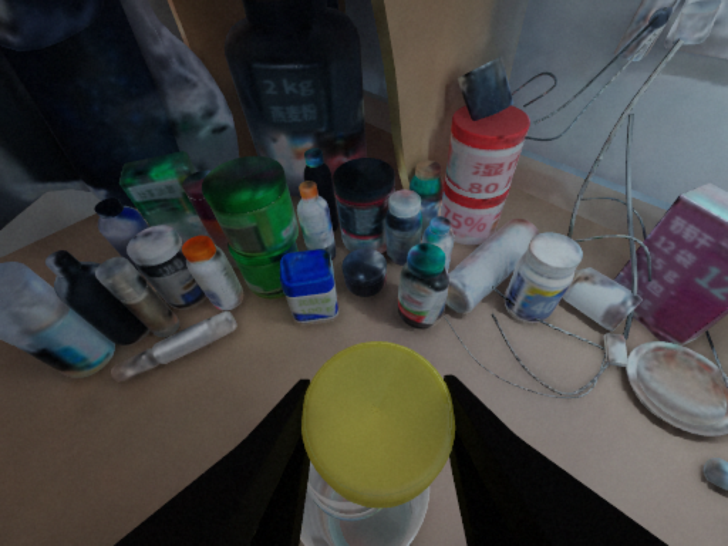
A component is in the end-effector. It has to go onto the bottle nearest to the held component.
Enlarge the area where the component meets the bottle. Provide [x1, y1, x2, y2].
[280, 226, 600, 546]
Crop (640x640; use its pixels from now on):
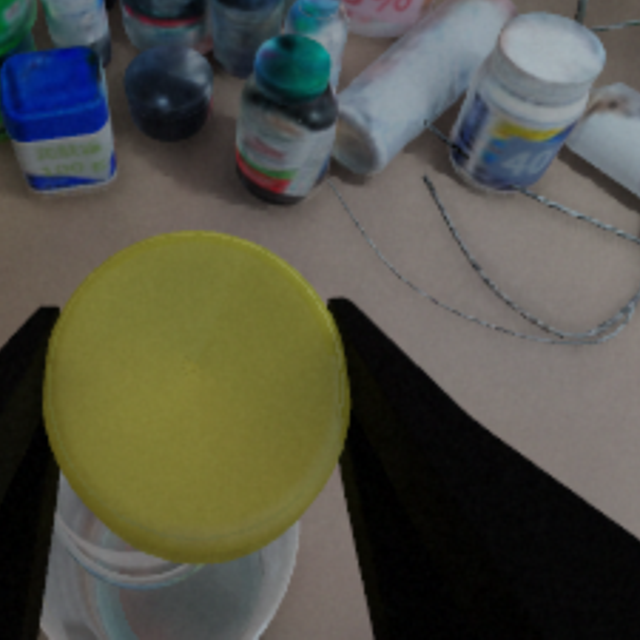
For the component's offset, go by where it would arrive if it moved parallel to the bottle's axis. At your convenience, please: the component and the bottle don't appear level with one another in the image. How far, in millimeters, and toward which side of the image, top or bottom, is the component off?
Toward the bottom, 2 mm
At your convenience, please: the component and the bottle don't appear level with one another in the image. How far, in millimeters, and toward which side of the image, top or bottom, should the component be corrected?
Toward the top, 2 mm
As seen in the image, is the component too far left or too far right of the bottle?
Too far right
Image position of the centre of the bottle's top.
(132, 434)
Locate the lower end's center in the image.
(196, 401)
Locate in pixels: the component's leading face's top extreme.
(192, 272)
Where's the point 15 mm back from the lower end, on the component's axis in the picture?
(194, 372)
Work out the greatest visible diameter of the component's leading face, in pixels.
293 px
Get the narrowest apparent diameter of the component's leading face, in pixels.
271 px
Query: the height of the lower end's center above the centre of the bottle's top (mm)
26 mm
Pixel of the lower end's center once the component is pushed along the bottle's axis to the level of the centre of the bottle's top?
(200, 445)
